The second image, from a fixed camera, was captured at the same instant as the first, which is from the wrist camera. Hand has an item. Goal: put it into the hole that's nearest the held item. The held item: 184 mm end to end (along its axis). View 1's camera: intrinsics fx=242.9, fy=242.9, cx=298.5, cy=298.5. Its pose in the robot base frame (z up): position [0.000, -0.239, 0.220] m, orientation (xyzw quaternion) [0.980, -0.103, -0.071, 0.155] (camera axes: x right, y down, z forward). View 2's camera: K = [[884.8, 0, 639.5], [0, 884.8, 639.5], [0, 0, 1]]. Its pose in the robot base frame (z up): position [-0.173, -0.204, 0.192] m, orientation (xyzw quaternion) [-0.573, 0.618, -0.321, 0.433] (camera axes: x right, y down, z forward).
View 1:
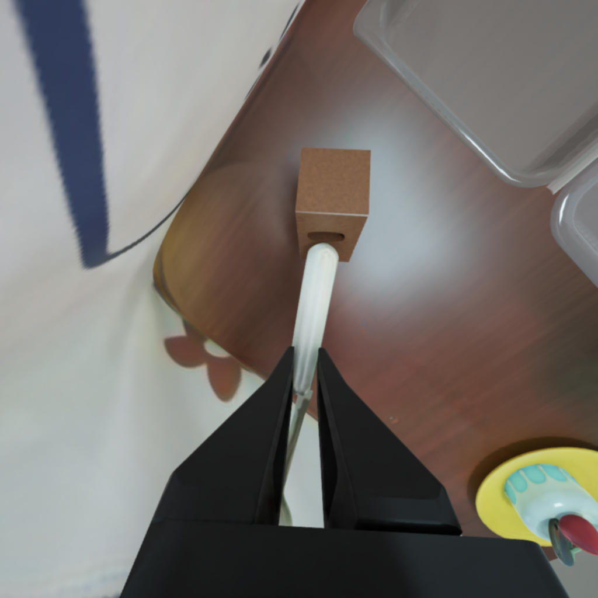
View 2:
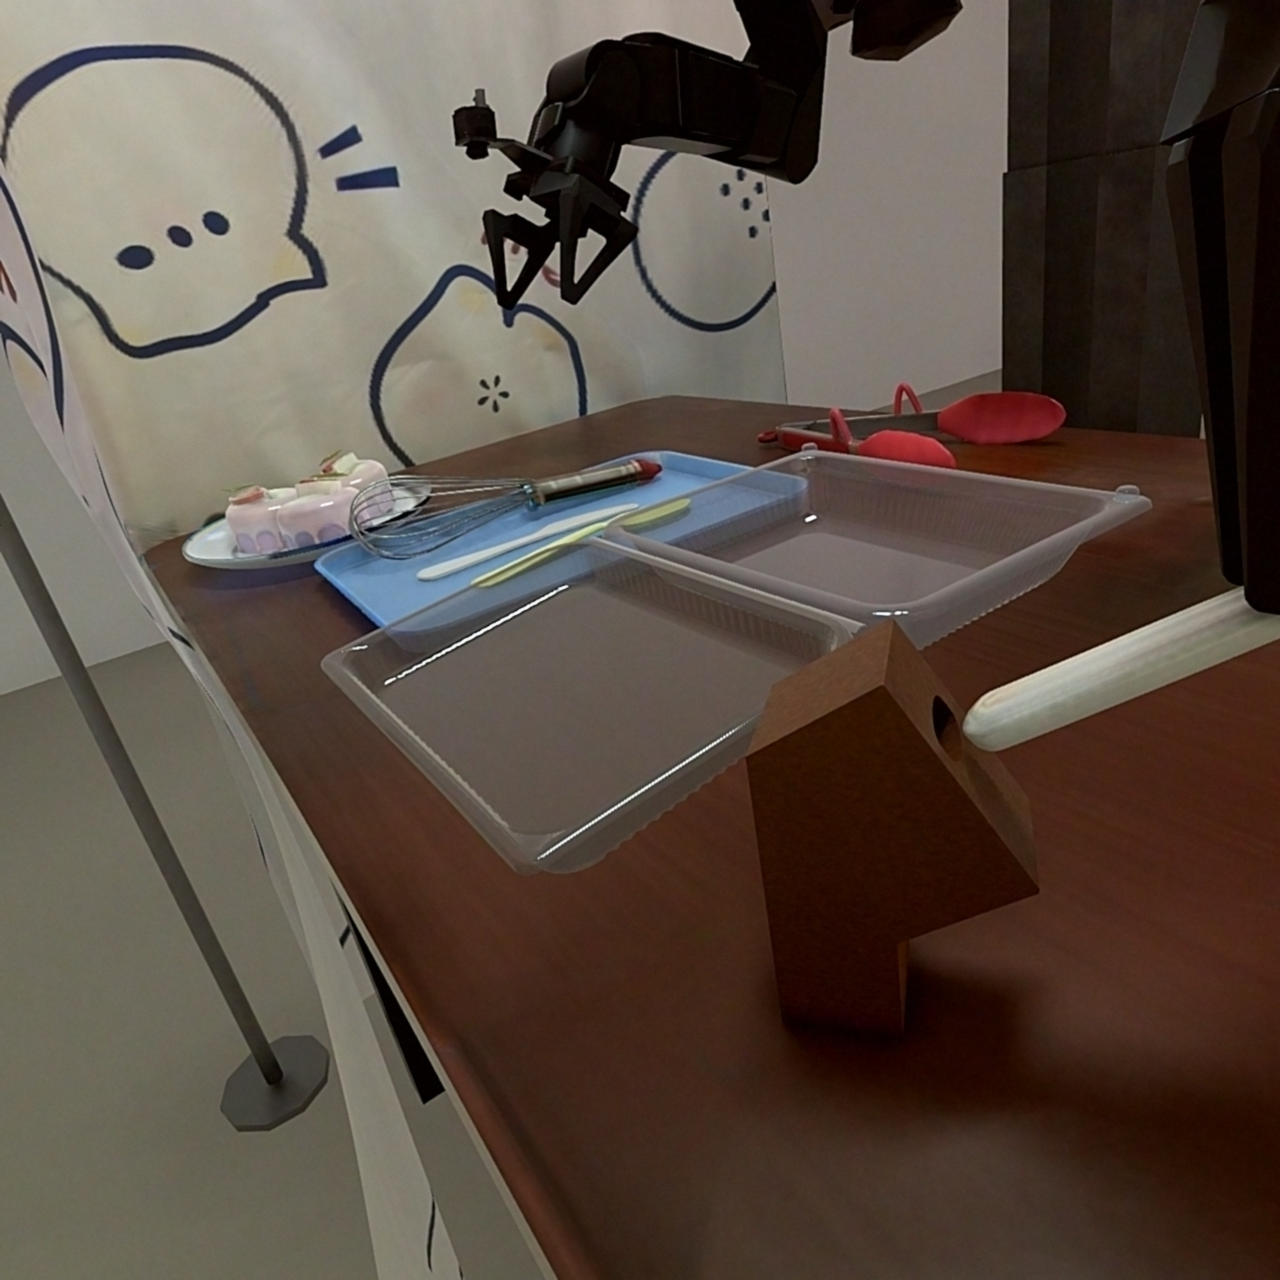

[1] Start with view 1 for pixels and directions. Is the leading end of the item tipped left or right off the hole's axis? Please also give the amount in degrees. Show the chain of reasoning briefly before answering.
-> Leading end at (325, 244)
50 mm back along its center line: (308, 332)
If it were straight, that would be at (318, 333)
The difference has a component of 10.9 px left
At about 1.94 px/mm, that's 10.9 / 1.94 = 5.6 mm
Its rear end leans asin(5.6 / 50) = 6° that way, so its leading end points right
So: 6° right

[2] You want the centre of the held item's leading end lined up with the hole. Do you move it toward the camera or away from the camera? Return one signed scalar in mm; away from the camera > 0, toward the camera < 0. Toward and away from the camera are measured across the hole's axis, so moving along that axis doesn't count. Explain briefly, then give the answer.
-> View 1: leading end at (325, 244), hole at (325, 236)
View 2: leading end at (967, 731), hole at (947, 728)
Let g be the gap along the axis, d the offset away from view 1's camera, and s the offset to the right in view 1
s ≈ -0.1 mm
In view 1 it looks 4.1 mm out along the axis: 0.89 g + 0.45 d = 4.1
In view 2 it looks 2.5 mm across the axis (down is positive): 0.88 d - 0.47 s = 2.5
Solving: g = 3.2 mm, d = 2.8 mm
So: -2.8

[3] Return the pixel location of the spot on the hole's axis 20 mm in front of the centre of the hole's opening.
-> (323, 271)

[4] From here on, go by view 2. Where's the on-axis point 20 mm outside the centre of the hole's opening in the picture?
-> (1031, 687)

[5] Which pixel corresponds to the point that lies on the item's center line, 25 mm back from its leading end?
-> (1077, 686)

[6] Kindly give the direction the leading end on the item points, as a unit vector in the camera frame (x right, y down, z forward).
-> [-0.68, 0.43, 0.59]

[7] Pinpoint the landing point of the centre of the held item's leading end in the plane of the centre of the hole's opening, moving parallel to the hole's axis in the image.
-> (954, 737)

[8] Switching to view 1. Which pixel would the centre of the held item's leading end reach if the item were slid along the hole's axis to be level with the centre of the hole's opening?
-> (325, 239)

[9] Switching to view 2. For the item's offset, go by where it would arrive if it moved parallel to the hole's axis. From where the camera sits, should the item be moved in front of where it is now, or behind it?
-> in front

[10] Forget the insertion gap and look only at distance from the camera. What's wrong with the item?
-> Too far from the camera.

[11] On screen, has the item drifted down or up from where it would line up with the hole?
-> Down
